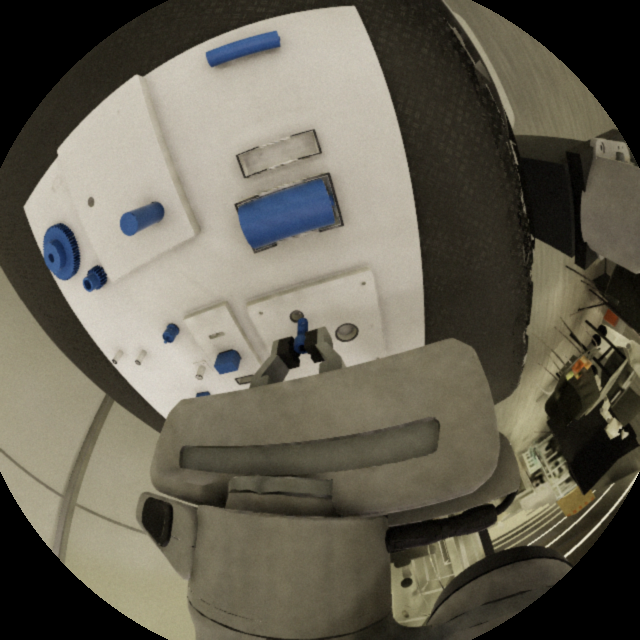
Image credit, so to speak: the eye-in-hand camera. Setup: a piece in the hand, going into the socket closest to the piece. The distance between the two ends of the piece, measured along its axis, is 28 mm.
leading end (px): (302, 321)
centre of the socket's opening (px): (296, 316)
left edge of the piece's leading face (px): (297, 321)
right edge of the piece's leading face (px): (307, 321)
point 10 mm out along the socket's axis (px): (296, 323)
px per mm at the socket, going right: 1.2
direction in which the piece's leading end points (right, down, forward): [-0.05, -0.68, 0.73]
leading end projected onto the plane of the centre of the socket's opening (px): (302, 310)
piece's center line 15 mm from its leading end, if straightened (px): (303, 333)
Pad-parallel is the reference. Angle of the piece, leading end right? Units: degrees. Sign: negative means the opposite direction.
-2
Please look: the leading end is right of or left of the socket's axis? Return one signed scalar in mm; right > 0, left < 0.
4.8
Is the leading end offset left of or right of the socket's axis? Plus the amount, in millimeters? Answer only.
4.8 mm right
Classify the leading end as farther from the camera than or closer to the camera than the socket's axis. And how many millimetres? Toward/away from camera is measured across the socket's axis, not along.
6.3 mm closer
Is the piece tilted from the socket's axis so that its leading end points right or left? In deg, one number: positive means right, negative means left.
2
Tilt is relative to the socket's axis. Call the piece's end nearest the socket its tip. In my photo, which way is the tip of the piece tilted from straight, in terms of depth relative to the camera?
Toward the camera
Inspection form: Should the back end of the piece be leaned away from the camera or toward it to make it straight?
The back end should be leaned 8° toward the camera.
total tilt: 8 deg
